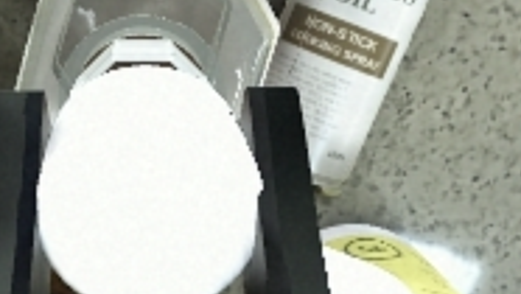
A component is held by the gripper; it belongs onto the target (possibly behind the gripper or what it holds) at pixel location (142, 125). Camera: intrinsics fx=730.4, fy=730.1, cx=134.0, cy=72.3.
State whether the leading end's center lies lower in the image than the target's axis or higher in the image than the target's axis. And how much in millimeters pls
lower, 4.0 mm

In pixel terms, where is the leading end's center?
(145, 162)

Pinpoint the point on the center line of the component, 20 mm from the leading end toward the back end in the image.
(149, 213)

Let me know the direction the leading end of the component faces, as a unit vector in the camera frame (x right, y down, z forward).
[-0.01, -0.22, 0.98]

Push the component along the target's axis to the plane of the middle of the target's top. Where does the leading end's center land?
(144, 148)
